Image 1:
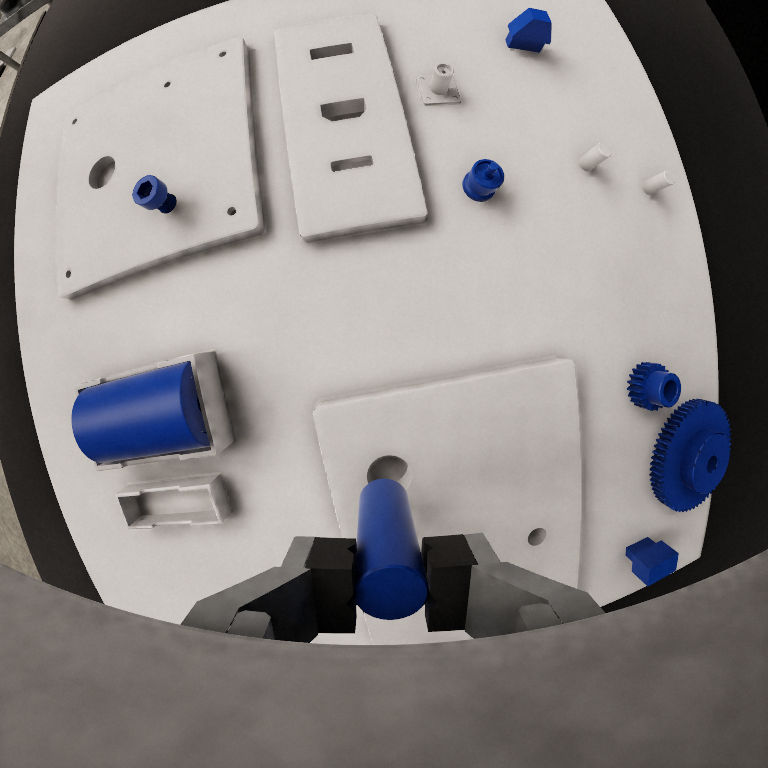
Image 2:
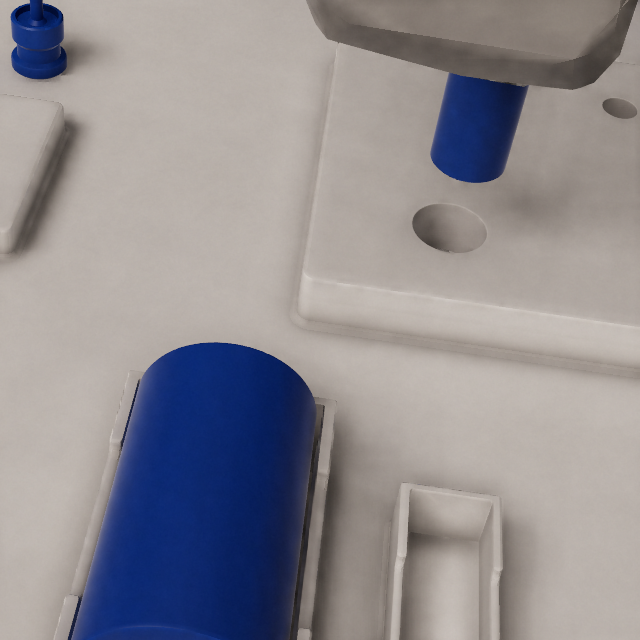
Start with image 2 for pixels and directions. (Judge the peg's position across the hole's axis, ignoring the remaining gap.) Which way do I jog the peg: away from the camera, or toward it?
away

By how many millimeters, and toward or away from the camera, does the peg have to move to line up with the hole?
2.9 mm away from the camera.

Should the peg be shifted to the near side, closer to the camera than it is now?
No
